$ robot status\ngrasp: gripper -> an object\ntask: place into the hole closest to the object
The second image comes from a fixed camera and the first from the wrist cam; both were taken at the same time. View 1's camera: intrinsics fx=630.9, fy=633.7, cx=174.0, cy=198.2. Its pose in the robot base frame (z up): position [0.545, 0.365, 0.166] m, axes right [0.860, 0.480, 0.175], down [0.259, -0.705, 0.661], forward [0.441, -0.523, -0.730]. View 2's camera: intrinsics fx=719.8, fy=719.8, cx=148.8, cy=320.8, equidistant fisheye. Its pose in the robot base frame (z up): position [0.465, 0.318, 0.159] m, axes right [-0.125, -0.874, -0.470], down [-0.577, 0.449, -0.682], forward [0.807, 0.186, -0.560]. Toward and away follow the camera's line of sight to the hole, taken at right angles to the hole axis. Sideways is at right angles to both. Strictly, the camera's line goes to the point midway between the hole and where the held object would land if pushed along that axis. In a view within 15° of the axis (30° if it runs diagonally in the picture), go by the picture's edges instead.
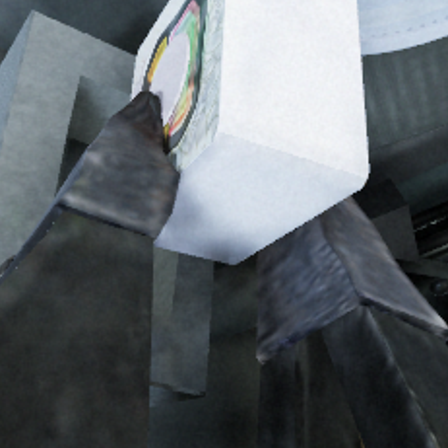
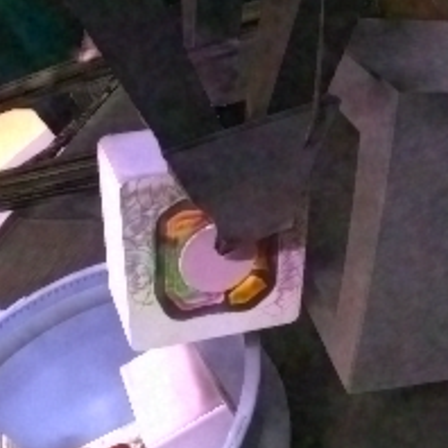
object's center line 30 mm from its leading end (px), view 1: [268, 64]
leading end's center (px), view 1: [181, 156]
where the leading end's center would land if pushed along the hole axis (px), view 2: [312, 216]
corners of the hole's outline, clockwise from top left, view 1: [78, 73], [191, 120], [172, 318], [37, 284]
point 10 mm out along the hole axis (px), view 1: [150, 171]
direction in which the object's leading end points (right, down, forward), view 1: [-0.41, 0.38, 0.83]
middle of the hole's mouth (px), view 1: [124, 192]
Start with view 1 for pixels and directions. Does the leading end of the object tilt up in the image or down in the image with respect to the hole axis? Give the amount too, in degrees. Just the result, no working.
down, 5 degrees
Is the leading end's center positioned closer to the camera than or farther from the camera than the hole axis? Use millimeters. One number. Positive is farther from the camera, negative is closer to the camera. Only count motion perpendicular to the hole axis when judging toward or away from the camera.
10.8
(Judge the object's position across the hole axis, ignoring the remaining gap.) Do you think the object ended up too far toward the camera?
No
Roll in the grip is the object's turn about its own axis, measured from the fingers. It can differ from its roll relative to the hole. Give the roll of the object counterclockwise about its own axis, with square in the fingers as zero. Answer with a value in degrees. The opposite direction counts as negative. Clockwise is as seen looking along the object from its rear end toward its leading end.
4
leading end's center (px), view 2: [285, 218]
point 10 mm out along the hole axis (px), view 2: [279, 206]
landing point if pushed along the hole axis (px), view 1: [164, 168]
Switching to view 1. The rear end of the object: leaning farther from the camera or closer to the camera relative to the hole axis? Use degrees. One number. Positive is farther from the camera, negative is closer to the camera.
-4
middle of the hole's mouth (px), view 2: [327, 202]
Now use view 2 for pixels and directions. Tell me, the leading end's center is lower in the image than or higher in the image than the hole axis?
lower
